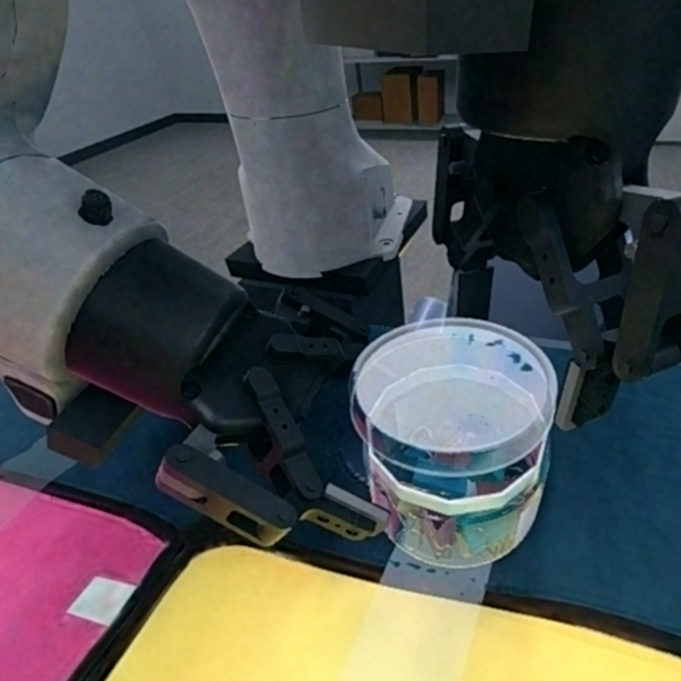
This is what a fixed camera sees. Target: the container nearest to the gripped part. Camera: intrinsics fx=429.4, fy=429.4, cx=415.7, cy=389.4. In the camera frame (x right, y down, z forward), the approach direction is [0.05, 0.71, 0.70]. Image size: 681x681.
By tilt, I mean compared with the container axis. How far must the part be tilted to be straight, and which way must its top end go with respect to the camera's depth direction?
2 degrees, top end toward the camera
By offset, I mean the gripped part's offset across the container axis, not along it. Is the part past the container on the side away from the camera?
Yes
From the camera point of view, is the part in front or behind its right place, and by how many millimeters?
Behind, 6.7 mm
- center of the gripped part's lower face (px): (450, 394)
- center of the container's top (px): (455, 423)
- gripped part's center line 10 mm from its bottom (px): (450, 379)
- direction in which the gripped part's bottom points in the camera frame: [0.05, 0.74, 0.67]
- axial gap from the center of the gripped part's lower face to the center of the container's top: 14.9 mm
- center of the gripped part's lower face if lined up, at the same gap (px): (456, 403)
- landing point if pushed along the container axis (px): (450, 413)
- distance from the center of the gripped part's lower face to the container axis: 7.3 mm
